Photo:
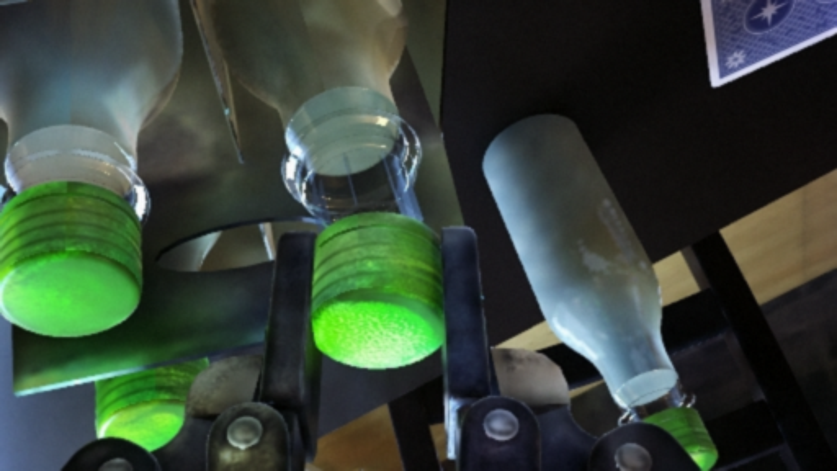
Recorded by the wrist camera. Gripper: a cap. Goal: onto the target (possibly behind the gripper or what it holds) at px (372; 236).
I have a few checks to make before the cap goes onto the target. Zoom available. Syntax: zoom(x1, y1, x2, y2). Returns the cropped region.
zoom(280, 150, 470, 340)
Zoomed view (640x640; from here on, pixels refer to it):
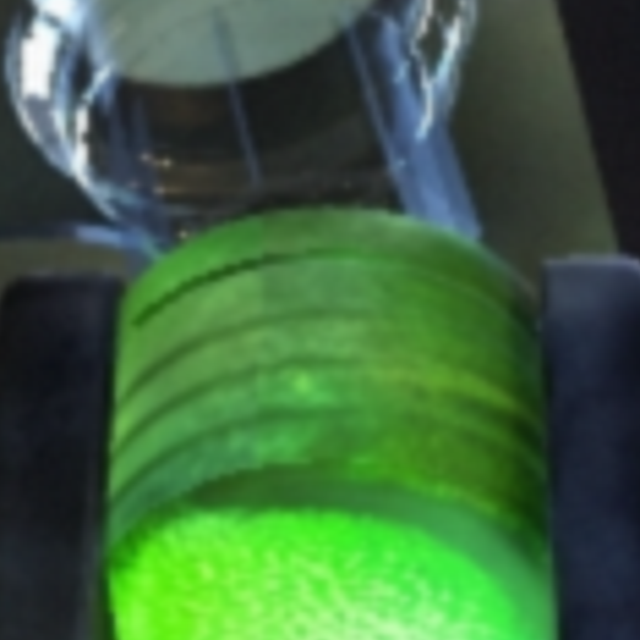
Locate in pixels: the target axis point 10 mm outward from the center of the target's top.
[348, 421]
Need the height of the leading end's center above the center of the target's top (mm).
5.1
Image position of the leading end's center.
[331, 358]
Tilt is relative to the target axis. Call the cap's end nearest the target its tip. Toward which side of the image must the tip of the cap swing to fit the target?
Left
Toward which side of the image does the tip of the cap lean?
Right
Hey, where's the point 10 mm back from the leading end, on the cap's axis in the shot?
[331, 499]
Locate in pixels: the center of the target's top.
[312, 289]
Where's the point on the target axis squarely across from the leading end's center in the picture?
[330, 355]
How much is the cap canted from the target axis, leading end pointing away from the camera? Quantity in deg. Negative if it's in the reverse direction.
+1.9
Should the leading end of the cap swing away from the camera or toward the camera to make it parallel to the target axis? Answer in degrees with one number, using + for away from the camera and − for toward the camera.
-1.9
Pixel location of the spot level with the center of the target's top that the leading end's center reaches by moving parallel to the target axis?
[313, 291]
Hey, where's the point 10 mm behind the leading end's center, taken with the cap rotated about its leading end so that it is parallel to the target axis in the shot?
[369, 496]
